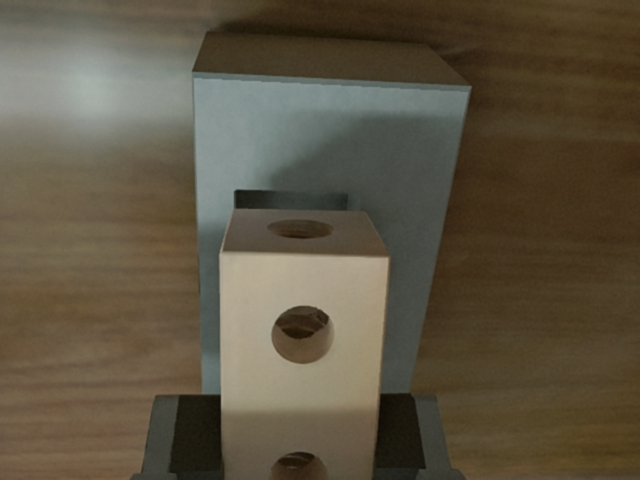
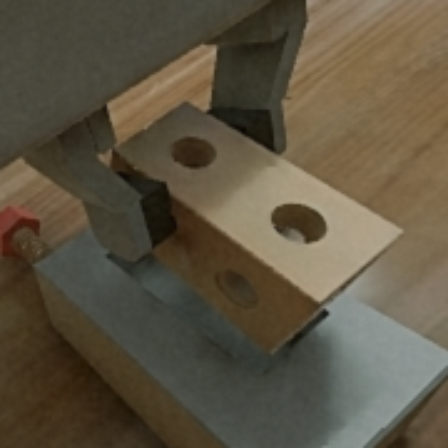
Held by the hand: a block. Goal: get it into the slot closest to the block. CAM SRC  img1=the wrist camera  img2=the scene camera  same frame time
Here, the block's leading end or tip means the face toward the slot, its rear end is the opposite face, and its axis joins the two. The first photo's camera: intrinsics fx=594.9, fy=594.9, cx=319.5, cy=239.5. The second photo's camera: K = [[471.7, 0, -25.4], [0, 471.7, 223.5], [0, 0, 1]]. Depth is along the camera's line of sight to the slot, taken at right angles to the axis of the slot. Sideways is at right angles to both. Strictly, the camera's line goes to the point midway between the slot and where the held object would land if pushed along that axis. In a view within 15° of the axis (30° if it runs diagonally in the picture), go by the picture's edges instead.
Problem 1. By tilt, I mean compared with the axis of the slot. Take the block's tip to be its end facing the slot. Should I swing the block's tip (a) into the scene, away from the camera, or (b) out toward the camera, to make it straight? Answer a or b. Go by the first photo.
b

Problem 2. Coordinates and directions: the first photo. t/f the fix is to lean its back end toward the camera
false

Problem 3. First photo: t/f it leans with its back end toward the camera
true

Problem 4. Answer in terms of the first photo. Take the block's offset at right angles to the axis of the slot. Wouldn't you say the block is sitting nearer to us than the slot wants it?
Yes

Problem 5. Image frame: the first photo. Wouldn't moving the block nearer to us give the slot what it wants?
No

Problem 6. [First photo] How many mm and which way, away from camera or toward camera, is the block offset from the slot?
1.9 mm toward the camera.
